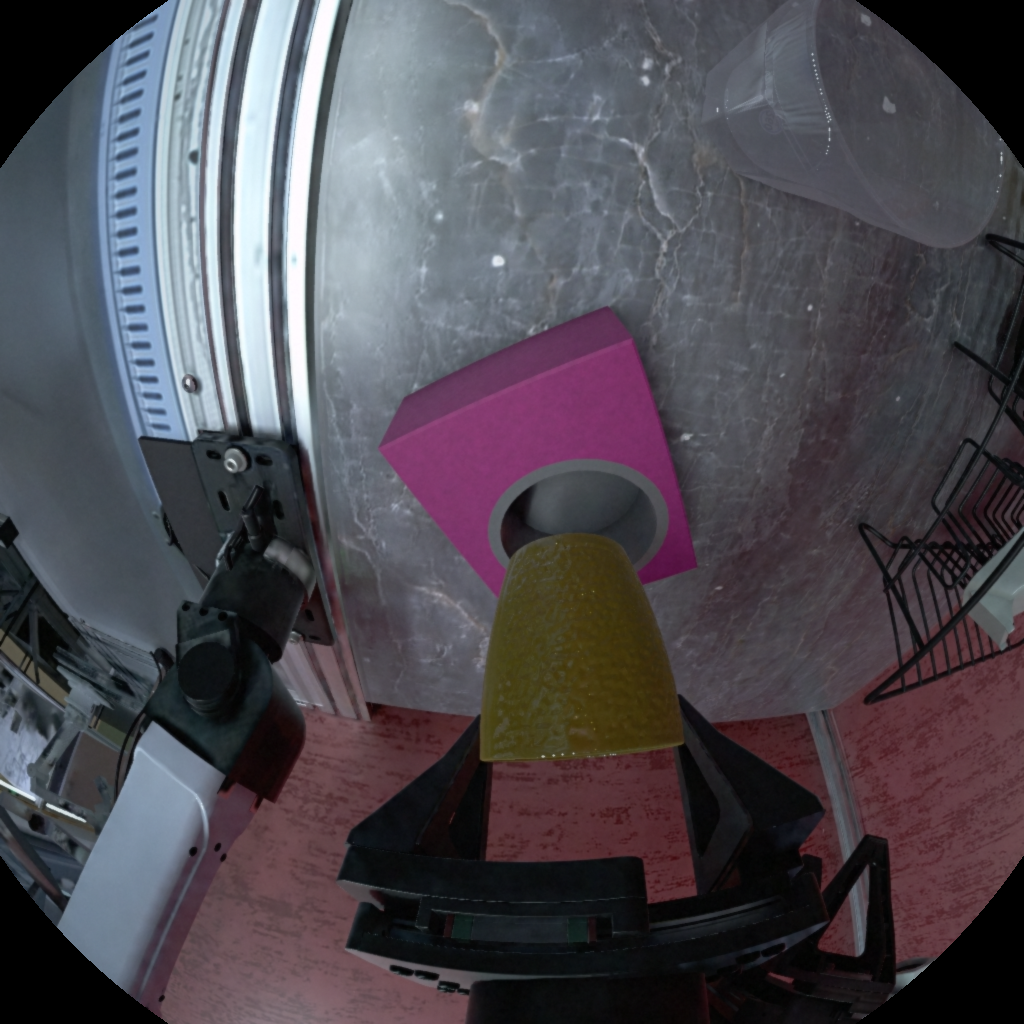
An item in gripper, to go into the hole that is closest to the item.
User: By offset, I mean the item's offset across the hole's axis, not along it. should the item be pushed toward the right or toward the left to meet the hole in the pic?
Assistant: toward the right
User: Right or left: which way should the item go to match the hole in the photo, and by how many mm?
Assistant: Right, 6.6 mm
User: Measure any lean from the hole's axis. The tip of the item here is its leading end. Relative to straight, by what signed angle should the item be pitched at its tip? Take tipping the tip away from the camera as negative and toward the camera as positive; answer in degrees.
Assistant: -15°
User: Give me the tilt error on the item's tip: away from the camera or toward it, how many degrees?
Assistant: Toward the camera, 15°
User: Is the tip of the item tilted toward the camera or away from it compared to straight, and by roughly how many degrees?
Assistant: Toward the camera, 15°
